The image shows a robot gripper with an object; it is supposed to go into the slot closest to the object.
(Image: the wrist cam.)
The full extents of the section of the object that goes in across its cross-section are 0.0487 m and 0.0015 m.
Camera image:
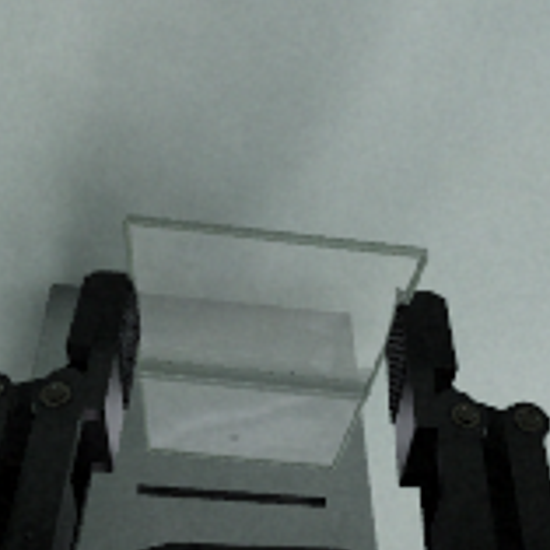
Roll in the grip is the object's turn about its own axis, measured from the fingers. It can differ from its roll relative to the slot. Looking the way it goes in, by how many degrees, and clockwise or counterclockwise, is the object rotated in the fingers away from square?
It's rotated 2° clockwise away from square.
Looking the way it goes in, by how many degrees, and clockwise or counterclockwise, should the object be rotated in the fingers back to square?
It should be rotated 2° counterclockwise back to square.
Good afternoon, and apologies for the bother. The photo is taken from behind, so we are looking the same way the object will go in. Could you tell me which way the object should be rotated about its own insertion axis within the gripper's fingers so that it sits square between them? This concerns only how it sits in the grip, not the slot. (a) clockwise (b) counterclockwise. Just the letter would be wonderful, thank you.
b
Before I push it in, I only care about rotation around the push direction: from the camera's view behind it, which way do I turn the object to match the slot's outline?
Counterclockwise
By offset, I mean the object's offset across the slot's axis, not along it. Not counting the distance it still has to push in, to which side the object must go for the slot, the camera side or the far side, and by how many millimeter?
To the camera side, 2 mm.
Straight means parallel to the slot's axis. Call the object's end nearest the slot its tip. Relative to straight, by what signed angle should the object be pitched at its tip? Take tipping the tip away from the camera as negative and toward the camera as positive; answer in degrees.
+18°
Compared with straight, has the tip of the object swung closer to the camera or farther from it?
farther
